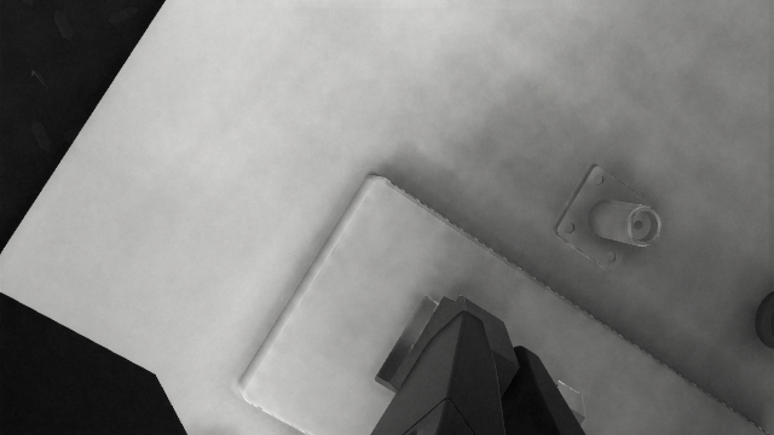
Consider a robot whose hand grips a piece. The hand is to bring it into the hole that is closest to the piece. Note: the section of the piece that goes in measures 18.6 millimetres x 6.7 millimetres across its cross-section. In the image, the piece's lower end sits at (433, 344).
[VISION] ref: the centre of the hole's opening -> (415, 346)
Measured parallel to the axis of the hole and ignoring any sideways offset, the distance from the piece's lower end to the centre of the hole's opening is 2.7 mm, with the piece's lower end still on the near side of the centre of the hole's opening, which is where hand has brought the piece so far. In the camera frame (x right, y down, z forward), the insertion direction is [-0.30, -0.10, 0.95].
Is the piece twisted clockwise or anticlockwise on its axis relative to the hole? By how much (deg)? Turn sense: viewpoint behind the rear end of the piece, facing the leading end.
0.5° anticlockwise
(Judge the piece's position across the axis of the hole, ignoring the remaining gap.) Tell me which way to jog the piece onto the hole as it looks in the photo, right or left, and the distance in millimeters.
Left, 3 millimeters
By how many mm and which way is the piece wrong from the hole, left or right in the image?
3 mm right
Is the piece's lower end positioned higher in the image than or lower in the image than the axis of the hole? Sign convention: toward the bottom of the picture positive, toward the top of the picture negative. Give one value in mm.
-1
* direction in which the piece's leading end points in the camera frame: [-0.30, -0.10, 0.95]
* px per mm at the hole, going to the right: 4.8
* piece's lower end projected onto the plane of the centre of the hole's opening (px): (428, 341)
